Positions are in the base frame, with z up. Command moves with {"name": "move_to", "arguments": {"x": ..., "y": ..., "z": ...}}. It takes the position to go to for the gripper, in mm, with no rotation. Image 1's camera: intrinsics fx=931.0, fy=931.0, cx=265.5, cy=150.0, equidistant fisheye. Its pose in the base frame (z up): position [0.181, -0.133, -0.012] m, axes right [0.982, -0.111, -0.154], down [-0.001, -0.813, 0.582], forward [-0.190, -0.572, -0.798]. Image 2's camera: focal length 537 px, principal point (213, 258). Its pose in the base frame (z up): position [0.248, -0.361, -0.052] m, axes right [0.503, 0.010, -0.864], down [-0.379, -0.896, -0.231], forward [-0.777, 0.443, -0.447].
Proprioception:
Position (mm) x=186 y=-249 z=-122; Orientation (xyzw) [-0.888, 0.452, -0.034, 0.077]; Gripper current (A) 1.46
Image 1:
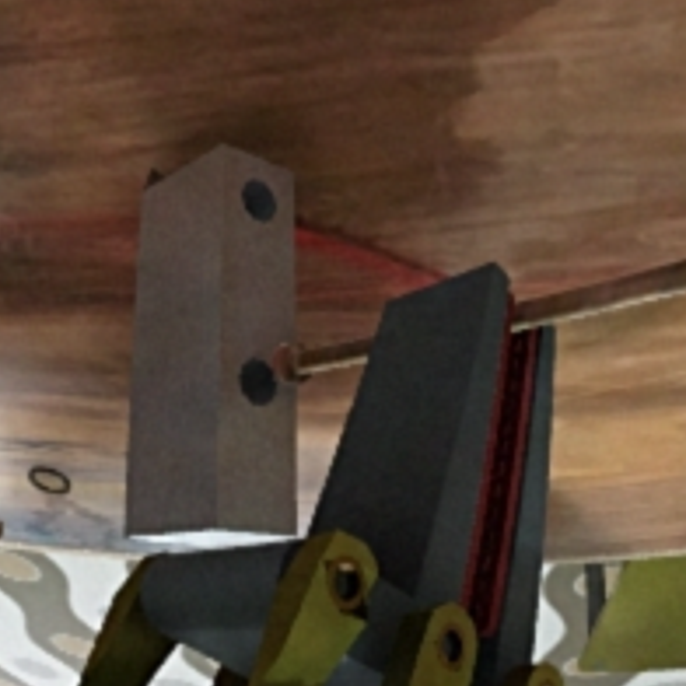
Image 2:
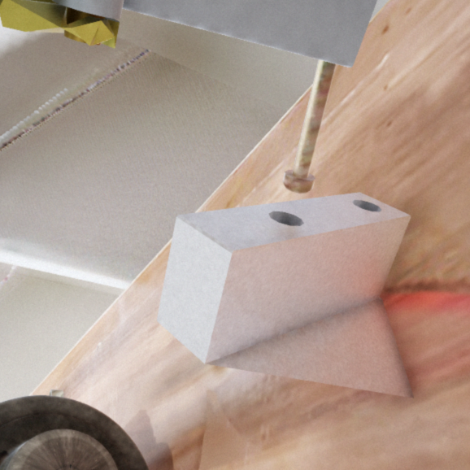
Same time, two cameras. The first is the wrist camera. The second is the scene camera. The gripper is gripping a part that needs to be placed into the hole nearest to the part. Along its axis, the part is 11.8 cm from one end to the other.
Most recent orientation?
[-0.888, 0.452, -0.034, 0.077]
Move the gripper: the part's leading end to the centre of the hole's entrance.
{"name": "move_to", "arguments": {"x": 180, "y": -256, "z": -123}}
